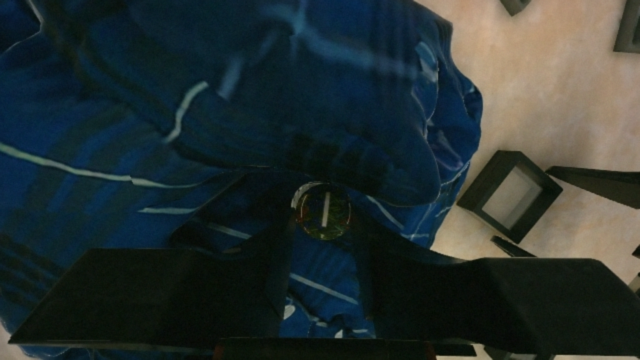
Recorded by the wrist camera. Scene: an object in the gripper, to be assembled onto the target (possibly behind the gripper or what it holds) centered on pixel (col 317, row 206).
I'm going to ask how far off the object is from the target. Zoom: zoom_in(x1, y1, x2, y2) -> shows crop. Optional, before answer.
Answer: zoom_in(270, 150, 400, 280)
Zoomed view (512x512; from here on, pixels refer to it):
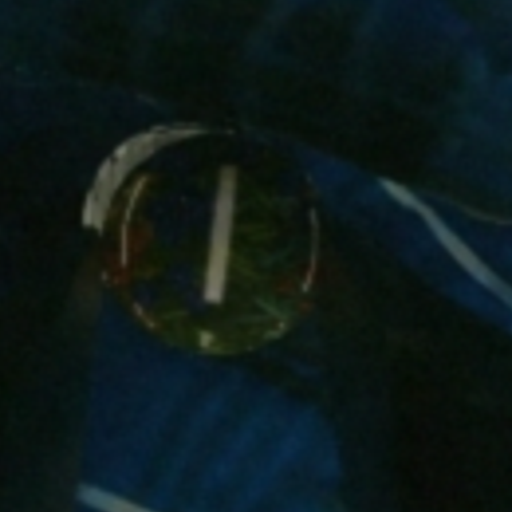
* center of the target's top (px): (185,223)
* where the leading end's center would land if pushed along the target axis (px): (208,222)
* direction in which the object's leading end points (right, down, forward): [0.02, -0.20, 0.98]
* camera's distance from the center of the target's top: 16.2 cm
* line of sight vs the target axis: 19.6°
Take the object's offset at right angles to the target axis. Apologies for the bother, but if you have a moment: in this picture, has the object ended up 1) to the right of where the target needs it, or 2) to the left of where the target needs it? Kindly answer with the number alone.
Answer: 1
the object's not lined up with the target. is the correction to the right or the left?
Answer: to the left
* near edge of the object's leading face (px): (182,137)
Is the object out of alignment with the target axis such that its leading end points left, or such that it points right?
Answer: right
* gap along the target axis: 12.7 mm
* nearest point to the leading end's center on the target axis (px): (192,245)
